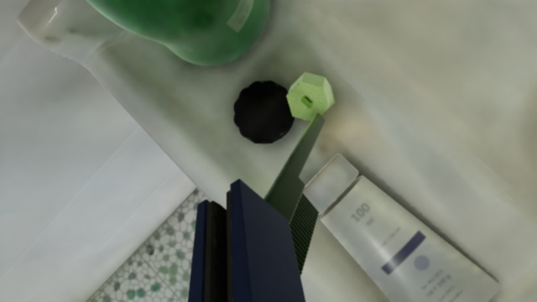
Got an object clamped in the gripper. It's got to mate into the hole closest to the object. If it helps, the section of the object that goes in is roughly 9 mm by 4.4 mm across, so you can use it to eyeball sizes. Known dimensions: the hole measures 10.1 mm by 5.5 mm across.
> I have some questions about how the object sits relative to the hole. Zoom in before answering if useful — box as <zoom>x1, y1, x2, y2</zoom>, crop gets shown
<zoom>270, 70, 370, 170</zoom>
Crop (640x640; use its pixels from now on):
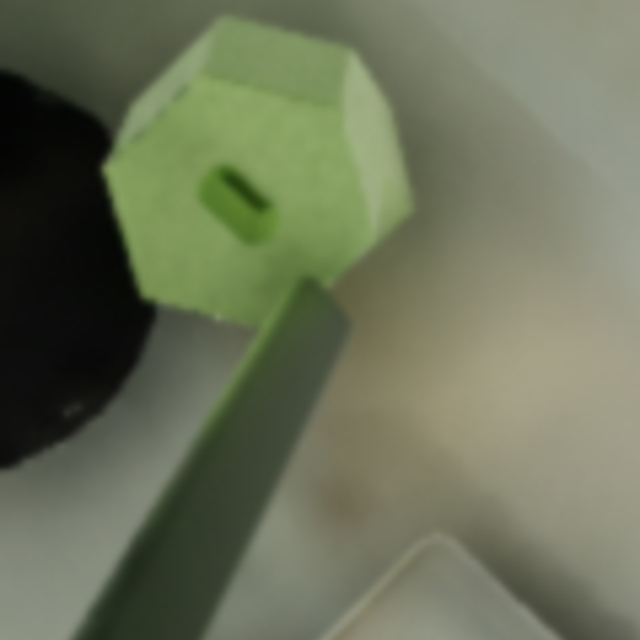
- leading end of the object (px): (320, 309)
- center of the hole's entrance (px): (238, 205)
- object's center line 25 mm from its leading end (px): (293, 359)
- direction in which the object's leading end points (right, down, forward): [0.22, -0.28, 0.93]
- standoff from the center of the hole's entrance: 0.6 mm
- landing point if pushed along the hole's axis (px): (320, 307)

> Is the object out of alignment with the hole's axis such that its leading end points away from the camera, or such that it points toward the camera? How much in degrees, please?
4.7° away

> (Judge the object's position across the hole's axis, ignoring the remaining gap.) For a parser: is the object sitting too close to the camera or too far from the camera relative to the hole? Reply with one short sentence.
It is too far from the camera.

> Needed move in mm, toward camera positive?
9.7 mm

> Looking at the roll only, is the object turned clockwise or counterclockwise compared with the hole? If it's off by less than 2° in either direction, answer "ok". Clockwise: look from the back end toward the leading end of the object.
clockwise
